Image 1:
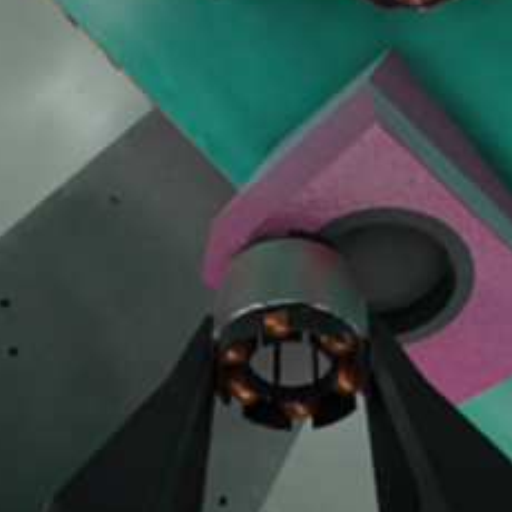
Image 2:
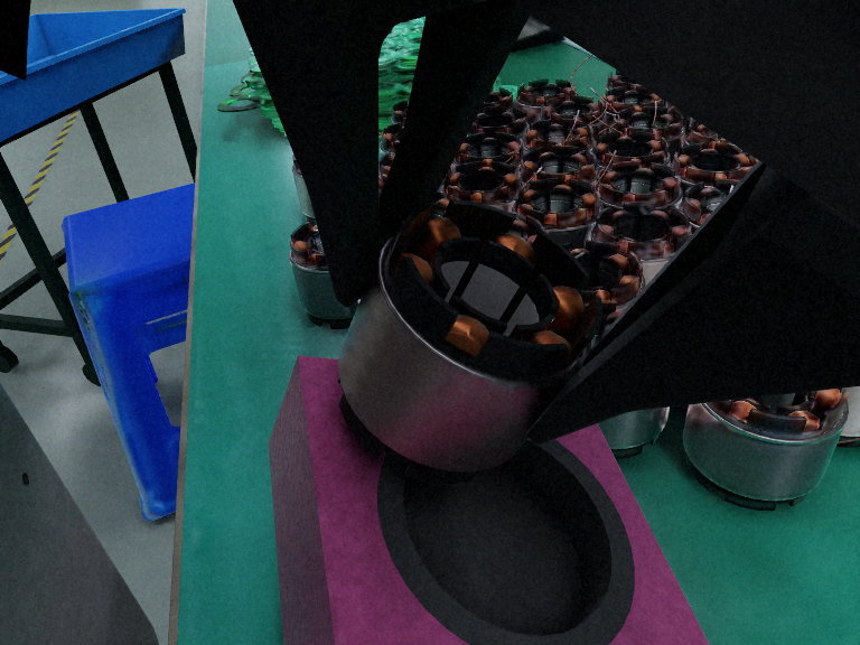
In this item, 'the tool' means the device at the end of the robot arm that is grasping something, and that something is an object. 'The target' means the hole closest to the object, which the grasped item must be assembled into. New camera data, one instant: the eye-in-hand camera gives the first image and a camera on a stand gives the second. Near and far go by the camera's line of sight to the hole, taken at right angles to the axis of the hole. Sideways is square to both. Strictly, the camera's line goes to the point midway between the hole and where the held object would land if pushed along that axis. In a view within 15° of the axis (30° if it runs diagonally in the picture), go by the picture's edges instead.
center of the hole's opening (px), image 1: (379, 283)
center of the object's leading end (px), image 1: (290, 281)
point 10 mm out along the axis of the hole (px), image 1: (383, 304)
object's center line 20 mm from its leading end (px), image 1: (290, 325)
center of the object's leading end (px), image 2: (425, 404)
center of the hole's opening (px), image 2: (510, 518)
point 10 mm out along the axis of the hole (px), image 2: (531, 493)
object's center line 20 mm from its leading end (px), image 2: (460, 344)
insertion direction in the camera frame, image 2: [-0.36, 0.71, 0.61]
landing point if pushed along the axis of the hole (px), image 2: (415, 422)
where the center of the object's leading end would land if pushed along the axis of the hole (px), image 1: (290, 268)

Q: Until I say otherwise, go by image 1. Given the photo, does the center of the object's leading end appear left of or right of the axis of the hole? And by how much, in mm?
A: 28.5 mm left

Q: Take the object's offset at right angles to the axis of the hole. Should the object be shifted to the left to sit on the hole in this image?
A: No

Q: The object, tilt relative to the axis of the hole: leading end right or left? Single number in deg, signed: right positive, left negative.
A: -1

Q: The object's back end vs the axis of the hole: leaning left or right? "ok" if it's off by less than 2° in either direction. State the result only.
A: ok

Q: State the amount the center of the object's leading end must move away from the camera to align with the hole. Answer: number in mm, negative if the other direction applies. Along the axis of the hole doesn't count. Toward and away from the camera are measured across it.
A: 8.7

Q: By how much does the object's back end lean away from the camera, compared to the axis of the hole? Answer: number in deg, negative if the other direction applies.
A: 1

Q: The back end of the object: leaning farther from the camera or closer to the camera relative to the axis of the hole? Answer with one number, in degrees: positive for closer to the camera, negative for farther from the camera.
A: -1
